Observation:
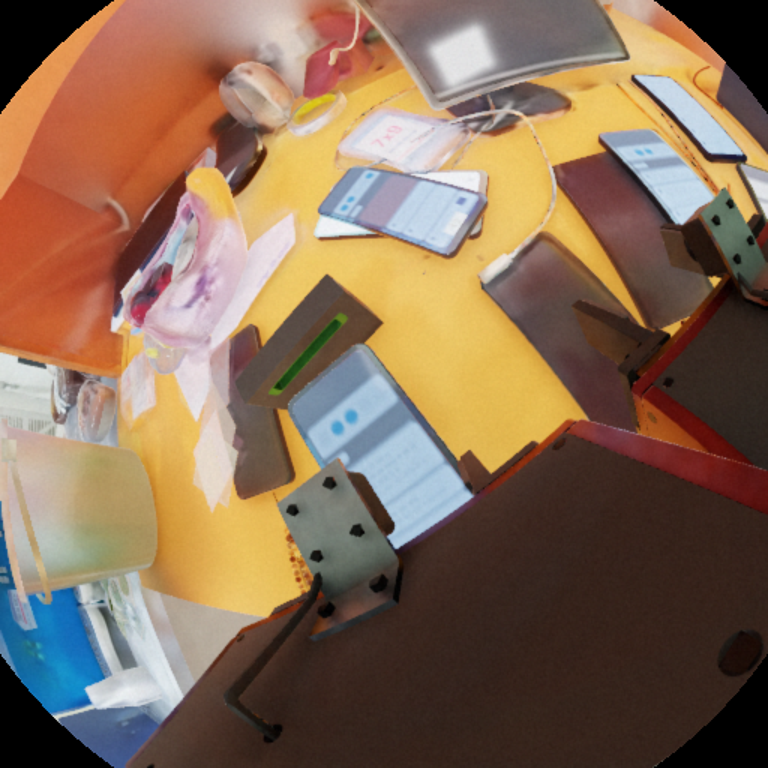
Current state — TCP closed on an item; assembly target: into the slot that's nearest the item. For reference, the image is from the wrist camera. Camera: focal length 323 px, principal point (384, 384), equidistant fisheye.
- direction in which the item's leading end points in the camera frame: [-0.56, -0.75, 0.35]
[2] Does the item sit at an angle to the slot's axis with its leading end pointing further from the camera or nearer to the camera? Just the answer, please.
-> nearer
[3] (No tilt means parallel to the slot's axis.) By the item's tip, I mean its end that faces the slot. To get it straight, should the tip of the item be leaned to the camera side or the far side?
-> Lean it 2° to the far side.
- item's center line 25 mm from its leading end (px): (343, 403)
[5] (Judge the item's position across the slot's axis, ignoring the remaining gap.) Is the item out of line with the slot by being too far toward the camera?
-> Yes
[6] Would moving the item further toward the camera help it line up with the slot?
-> No
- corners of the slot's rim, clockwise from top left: (334, 318), (342, 323), (282, 390), (272, 388)
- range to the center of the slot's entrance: 23.8 cm
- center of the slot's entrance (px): (306, 356)
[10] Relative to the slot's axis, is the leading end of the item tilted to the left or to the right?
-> right
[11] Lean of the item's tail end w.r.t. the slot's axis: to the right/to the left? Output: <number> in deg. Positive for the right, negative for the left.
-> -2
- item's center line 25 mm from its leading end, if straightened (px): (344, 402)
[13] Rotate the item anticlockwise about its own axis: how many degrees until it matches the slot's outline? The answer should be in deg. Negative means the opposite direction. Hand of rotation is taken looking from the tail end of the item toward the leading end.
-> 6
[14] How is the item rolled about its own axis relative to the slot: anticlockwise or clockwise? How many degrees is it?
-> clockwise, 6 deg
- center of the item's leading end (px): (323, 373)
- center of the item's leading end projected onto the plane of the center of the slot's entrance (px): (301, 343)
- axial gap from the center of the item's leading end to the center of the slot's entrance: 30 mm
